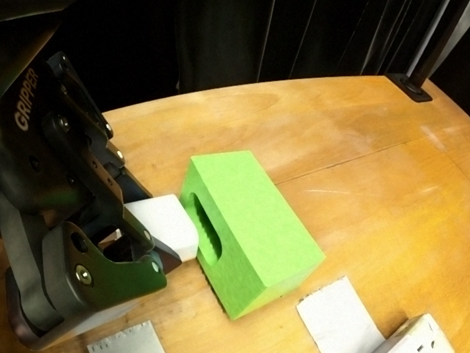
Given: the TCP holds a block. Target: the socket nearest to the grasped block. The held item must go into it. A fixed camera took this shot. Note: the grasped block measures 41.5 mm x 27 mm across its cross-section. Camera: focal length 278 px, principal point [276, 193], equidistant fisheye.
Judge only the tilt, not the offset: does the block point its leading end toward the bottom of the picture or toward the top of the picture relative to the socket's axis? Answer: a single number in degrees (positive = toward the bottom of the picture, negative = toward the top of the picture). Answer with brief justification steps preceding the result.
Leading end at [182, 225]
50 mm back along its center line: [105, 245]
If it were straight, that would be at [105, 244]
The difference has a component of 1.3 px toward the bottom of the picture
At about 1.79 px/mm, that's 1.3 / 1.79 = 0.7 mm
Its back end leans asin(0.7 / 50) = 1° that way, so its leading end points toward the top of the picture
Final answer: -1
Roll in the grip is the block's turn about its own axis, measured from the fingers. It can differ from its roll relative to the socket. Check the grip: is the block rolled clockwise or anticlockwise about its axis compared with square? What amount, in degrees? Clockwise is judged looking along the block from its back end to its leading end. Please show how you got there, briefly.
Across its leading end, its midline runs from [169, 204] to [197, 249]
Square in the fingers, that would run from [170, 201] to [197, 252]
So it's rolled about 8° anticlockwise
Final answer: 8° anticlockwise
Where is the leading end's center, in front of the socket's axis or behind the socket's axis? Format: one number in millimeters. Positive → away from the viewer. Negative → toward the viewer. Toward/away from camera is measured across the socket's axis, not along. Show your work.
Leading end at [182, 225], socket at [201, 229]
Gap along the axis ≈ 3.3 mm
Pushed straight in, it lands at [187, 224]
Its miss has a component of 12.6 px away from the viewer
Scale that way ≈ 0.64 px/mm
Offset = 12.6 / 0.64 = 19.7 mm
Final answer: +19.7
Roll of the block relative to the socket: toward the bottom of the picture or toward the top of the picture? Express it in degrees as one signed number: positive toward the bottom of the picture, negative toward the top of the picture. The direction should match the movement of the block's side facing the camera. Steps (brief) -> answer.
Across its leading end, its midline runs from [169, 204] to [197, 249]
Matched to the socket, that would run from [170, 200] to [196, 253]
So it's rolled about 11° toward the top of the picture
Final answer: -11
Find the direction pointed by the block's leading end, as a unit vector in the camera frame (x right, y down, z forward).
[0.73, -0.18, 0.66]
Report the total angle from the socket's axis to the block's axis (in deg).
1
